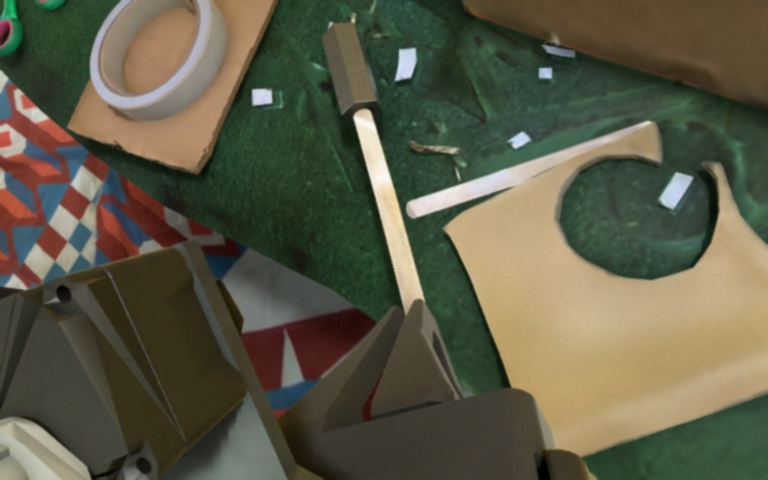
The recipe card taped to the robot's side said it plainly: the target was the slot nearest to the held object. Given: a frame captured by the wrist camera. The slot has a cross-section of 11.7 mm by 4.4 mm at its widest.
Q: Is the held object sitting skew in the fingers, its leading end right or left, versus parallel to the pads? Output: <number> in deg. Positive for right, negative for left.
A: 0
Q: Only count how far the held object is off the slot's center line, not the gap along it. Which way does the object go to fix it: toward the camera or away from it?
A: Away from the camera, 6 mm.
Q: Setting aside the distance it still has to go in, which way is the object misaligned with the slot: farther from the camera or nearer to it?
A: Nearer
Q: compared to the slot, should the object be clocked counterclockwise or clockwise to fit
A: counterclockwise
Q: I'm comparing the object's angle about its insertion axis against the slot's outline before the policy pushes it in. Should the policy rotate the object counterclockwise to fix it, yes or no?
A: Yes.
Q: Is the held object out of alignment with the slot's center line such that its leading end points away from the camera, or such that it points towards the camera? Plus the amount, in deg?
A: away, 1°
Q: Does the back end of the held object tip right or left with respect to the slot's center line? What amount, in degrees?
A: 0°
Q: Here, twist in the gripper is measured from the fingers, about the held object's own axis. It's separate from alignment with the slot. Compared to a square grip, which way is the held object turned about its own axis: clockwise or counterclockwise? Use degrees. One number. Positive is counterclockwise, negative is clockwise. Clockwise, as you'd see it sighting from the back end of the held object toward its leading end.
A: -14
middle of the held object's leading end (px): [361, 110]
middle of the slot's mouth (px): [362, 113]
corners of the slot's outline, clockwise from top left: [350, 115], [371, 106], [374, 111], [353, 119]
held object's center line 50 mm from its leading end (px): [385, 202]
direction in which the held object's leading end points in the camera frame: [-0.24, -0.91, 0.33]
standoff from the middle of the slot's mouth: 2 mm
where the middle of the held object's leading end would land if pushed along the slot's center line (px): [360, 107]
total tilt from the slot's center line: 1°
